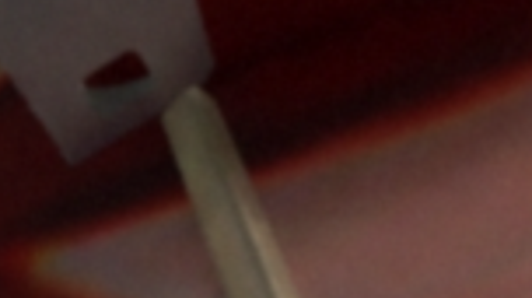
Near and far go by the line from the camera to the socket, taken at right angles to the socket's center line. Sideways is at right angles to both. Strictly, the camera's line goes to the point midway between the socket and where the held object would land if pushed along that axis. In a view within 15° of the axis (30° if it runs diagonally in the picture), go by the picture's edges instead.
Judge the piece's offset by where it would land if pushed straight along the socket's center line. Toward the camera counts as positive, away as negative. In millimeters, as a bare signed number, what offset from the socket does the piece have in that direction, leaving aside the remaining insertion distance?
-4.2
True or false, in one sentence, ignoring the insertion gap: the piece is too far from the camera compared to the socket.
True, it is too far from the camera.
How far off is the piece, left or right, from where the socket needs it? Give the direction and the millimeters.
4.1 mm right
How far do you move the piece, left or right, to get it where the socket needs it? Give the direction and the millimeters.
4.1 mm left
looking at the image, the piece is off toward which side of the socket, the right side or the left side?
the right side
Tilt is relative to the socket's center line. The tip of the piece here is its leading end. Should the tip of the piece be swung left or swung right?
It should be swung left.
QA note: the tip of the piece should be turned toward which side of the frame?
Left
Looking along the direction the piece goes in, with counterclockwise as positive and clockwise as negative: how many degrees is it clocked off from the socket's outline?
17°
